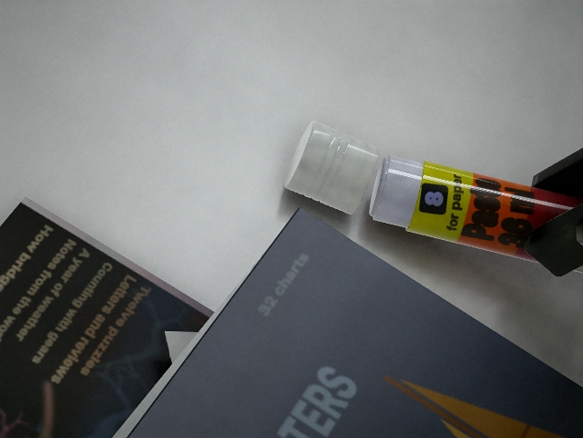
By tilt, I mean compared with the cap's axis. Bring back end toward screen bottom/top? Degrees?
Toward screen bottom, 9°

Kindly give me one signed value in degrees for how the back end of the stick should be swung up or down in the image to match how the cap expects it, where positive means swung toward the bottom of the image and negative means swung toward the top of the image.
+9°

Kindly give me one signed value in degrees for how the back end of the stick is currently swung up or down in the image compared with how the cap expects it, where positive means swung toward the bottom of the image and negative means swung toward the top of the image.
-9°

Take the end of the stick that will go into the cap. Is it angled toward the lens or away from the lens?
Away from the lens

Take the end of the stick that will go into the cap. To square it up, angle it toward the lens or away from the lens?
Toward the lens
